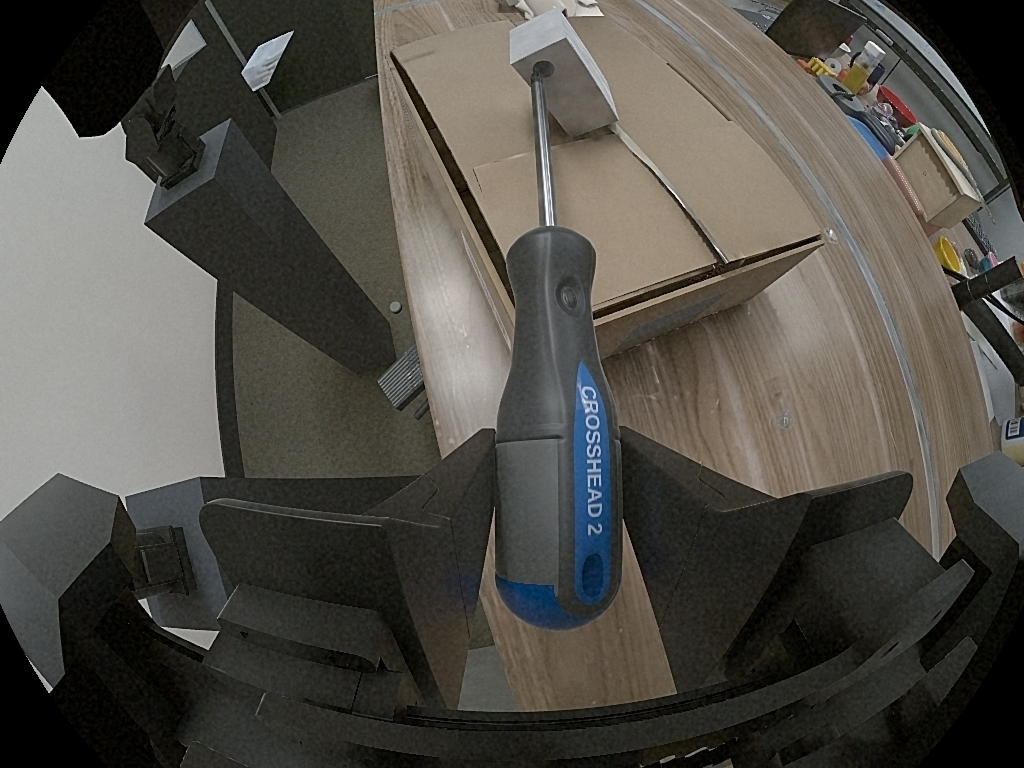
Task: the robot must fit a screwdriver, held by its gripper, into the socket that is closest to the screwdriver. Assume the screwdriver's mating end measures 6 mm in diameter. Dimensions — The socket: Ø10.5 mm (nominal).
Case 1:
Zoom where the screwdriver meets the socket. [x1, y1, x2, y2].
[470, 40, 570, 140]
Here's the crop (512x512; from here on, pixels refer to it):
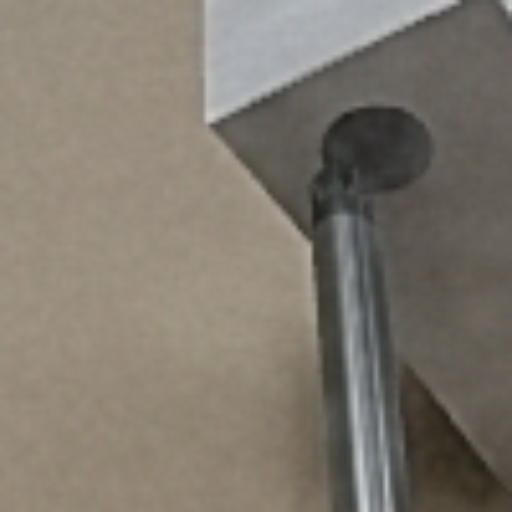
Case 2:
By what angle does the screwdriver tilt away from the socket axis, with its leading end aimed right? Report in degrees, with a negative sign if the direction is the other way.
0
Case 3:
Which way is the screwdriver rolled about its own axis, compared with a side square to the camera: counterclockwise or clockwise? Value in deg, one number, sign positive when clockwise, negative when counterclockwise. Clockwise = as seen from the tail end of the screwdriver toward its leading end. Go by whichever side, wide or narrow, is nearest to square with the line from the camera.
-15
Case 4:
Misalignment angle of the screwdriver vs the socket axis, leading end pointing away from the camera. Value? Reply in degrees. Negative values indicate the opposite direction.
0
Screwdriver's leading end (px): (338, 165)
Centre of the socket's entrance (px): (377, 149)
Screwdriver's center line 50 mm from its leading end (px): (367, 479)
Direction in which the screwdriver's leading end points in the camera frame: [-0.01, -0.97, 0.23]
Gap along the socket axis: 3.0 mm
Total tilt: 0°
